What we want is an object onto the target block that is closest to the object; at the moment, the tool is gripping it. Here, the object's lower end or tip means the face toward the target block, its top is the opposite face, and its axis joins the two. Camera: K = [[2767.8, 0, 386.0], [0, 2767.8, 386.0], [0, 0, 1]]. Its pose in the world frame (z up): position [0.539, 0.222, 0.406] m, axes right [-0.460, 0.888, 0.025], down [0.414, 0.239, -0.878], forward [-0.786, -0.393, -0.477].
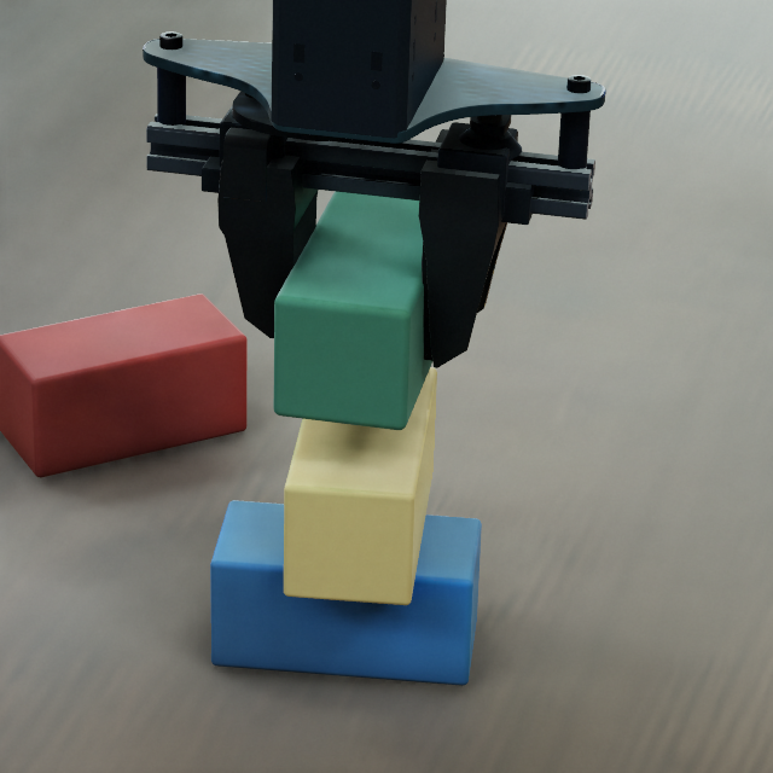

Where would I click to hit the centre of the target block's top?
(363, 424)

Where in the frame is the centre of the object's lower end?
(366, 363)

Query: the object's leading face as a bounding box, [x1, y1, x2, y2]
[271, 299, 454, 434]

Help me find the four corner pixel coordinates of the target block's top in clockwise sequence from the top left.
(316, 357), (438, 365), (415, 497), (282, 487)

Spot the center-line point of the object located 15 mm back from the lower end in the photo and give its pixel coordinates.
(368, 305)

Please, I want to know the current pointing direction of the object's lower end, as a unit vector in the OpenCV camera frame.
[-0.03, 0.88, 0.47]

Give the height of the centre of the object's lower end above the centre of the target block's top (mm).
12.7

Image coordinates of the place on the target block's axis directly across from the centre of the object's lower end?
(365, 375)

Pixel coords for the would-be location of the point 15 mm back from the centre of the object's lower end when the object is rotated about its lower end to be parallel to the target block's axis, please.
(368, 305)

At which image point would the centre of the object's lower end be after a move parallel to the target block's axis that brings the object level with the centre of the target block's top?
(365, 412)

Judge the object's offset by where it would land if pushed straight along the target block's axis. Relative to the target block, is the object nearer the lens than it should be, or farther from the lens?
Farther

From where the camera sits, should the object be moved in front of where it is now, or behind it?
in front

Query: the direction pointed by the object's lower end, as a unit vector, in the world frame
[0.01, 0.00, -1.00]

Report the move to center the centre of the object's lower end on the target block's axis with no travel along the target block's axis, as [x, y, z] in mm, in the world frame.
[5.2, 2.3, 0.0]

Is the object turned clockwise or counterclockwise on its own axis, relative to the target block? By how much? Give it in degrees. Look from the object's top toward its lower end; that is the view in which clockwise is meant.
6 deg clockwise

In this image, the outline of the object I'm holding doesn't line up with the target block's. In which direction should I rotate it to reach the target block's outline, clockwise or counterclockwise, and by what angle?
Counterclockwise, 6°.

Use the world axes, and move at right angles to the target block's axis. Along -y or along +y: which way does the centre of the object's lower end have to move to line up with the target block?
+y

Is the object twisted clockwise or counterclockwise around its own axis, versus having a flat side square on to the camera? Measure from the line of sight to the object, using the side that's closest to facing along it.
Clockwise
